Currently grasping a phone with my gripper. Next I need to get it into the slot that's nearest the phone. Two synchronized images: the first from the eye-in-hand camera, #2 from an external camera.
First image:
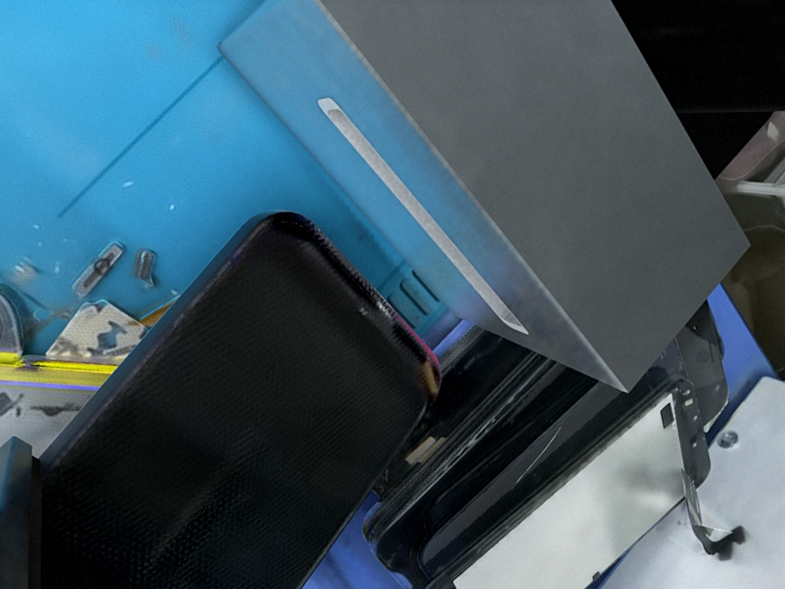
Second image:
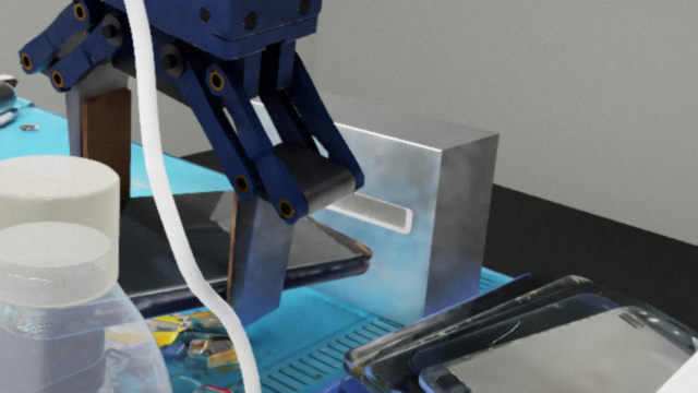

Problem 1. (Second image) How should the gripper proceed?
Tilt the phone's tail end 7 degrees toward the bottom of the picture and 5 degrees further from the camera, pivoting on its leading end. Twist it 8 degrees anticlockwise, as seen from its tail end. Move the phone 9 mm toward the top of the picture. Then guide it straight in.
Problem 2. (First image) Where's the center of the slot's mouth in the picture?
(430, 226)
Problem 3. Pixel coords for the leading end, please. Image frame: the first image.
(372, 291)
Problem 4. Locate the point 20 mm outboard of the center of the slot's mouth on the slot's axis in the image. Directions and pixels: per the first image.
(376, 284)
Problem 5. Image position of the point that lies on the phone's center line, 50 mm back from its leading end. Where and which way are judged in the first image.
(248, 449)
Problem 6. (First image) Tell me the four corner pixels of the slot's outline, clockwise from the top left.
(323, 110), (339, 108), (523, 328), (501, 318)
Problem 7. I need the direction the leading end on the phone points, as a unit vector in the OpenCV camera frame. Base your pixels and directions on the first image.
[0.59, -0.76, 0.28]
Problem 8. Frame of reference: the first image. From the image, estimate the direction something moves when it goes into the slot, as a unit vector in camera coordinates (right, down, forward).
[0.67, -0.73, 0.15]
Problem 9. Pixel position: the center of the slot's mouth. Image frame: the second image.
(337, 199)
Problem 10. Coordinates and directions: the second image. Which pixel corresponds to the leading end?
(314, 229)
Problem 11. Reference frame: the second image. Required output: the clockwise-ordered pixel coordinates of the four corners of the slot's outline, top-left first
(276, 169), (406, 209), (404, 232), (275, 191)
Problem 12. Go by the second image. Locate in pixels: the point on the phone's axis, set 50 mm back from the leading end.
(240, 238)
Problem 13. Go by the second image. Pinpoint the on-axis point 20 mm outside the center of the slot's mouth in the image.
(309, 208)
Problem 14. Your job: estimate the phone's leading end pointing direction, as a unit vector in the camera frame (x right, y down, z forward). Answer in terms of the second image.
[0.57, -0.05, 0.82]
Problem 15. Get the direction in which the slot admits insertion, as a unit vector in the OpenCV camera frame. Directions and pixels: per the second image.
[0.61, -0.19, 0.77]
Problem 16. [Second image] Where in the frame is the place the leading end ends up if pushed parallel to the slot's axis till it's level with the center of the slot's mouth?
(343, 219)
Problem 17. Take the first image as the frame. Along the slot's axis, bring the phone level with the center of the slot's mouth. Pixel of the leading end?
(425, 234)
